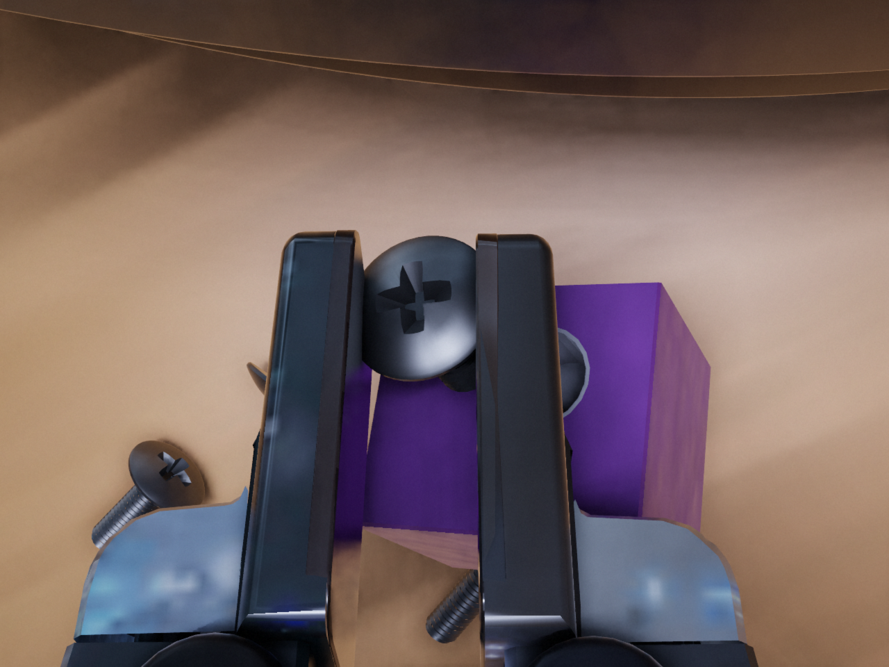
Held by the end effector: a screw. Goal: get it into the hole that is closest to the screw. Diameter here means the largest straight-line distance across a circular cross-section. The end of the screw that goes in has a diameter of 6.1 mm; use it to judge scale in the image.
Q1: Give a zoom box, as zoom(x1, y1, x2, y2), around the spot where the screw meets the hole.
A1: zoom(320, 190, 640, 510)
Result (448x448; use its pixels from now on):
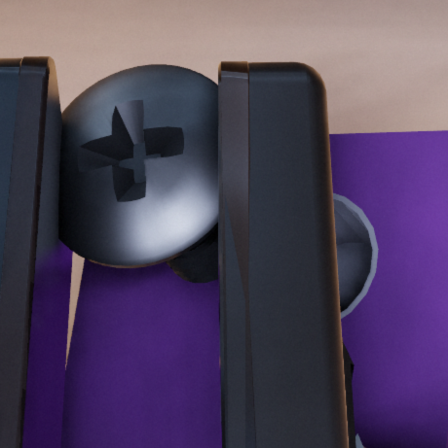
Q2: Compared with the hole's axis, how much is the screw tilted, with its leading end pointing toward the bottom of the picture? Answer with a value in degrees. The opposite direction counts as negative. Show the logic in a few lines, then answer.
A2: Leading end at (209, 251)
10 mm back along its center line: (168, 199)
If it were straight, that would be at (155, 205)
The difference has a component of 4.2 px toward the top of the picture
At about 12.95 px/mm, that's 4.2 / 12.95 = 0.3 mm
Its rear end leans asin(0.3 / 10) = 2° that way, so its leading end points toward the bottom of the picture
=> 2
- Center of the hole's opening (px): (305, 260)
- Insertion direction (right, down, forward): [0.40, 0.36, 0.84]
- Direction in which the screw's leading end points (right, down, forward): [0.31, 0.40, 0.86]
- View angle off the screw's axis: 28°
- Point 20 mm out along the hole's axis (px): (205, 162)
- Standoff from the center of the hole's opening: 3.9 mm
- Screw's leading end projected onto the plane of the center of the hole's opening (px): (228, 267)
